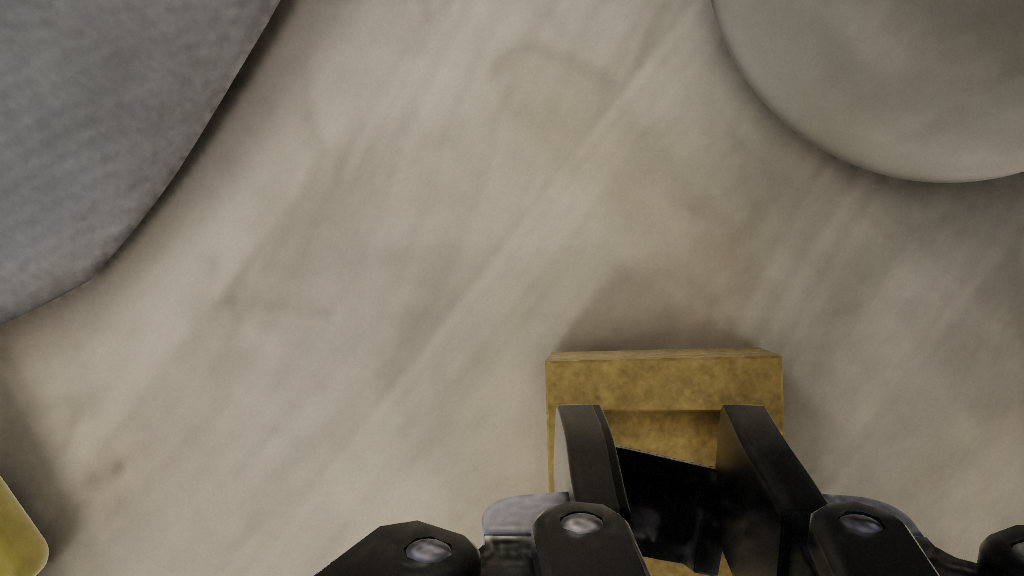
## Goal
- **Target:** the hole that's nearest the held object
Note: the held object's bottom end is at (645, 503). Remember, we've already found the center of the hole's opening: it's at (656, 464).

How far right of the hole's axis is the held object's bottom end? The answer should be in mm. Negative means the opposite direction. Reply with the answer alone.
-3
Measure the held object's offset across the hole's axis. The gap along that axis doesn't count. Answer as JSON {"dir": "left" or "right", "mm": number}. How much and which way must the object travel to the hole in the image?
{"dir": "right", "mm": 3}
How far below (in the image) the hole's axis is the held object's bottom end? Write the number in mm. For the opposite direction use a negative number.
3
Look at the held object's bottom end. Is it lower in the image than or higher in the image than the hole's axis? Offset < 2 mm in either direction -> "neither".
lower
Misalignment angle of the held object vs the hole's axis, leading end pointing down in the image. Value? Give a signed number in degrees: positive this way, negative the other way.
1
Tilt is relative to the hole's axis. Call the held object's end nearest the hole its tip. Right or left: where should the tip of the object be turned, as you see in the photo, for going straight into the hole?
right
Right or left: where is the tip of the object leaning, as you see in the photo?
left
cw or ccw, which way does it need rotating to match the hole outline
ccw
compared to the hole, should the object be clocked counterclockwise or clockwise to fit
counterclockwise
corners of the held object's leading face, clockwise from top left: (588, 438), (722, 466), (702, 567), (567, 540)
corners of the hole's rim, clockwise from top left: (582, 410), (726, 407), (730, 519), (586, 521)
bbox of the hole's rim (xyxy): [582, 407, 730, 521]
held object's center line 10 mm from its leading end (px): (656, 514)
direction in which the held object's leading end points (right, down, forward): [-0.04, 0.02, 1.00]
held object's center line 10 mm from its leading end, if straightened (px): (648, 516)
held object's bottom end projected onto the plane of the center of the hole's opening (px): (640, 480)
